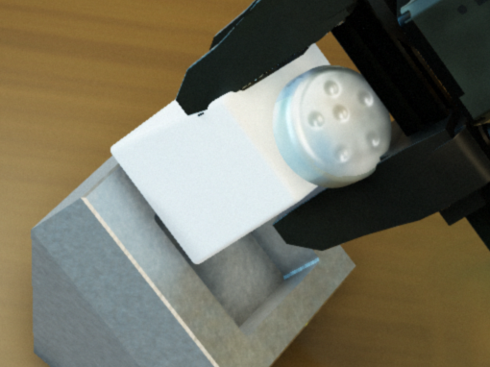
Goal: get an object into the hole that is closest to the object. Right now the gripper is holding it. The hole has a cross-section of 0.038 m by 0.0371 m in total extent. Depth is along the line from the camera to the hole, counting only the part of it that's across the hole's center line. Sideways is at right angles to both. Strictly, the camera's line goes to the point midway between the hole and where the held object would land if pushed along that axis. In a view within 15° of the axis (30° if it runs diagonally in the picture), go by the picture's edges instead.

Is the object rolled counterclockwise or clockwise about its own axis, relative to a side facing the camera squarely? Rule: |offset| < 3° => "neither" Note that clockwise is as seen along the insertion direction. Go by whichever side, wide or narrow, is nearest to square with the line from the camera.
counterclockwise
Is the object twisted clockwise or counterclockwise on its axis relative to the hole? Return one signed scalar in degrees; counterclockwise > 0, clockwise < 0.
-2
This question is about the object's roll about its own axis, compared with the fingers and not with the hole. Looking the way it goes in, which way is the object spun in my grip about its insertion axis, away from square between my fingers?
Clockwise
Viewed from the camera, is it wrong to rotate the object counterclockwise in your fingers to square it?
No
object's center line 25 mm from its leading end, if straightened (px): (268, 128)
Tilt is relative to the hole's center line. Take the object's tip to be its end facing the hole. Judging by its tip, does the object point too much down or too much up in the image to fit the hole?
up
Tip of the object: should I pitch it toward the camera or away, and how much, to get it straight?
Toward, 18°
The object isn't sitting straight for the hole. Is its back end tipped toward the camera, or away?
Toward
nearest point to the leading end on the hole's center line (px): (259, 228)
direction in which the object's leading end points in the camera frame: [-0.47, 0.21, 0.86]
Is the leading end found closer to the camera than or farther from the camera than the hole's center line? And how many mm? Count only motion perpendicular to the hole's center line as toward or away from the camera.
6.5 mm closer
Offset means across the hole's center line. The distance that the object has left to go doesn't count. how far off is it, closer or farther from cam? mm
closer, 6.5 mm
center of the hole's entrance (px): (239, 239)
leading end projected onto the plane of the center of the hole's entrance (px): (182, 181)
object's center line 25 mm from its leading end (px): (248, 146)
